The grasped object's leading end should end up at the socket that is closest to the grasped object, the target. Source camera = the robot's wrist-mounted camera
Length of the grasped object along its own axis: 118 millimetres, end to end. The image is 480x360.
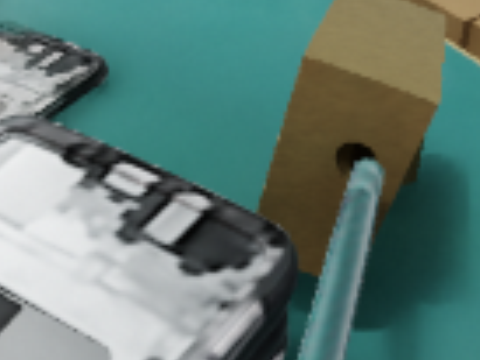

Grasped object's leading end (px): (369, 171)
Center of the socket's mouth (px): (356, 162)
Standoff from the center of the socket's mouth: 4 mm
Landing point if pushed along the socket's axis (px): (372, 159)
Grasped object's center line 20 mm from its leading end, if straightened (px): (353, 236)
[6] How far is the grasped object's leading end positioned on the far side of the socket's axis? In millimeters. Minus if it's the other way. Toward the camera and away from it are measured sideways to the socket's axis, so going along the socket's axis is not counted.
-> -2
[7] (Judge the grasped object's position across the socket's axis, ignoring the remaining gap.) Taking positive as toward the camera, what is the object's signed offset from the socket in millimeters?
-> +2 mm
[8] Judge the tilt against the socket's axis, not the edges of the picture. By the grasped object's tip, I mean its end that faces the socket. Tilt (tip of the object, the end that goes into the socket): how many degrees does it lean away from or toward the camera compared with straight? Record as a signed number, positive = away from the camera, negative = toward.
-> -6°
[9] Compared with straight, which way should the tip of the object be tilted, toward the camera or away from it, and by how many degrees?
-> Away from the camera, 6°
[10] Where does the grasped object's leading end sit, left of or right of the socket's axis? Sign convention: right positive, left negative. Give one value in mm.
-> 3
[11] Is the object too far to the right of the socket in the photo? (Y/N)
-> Y
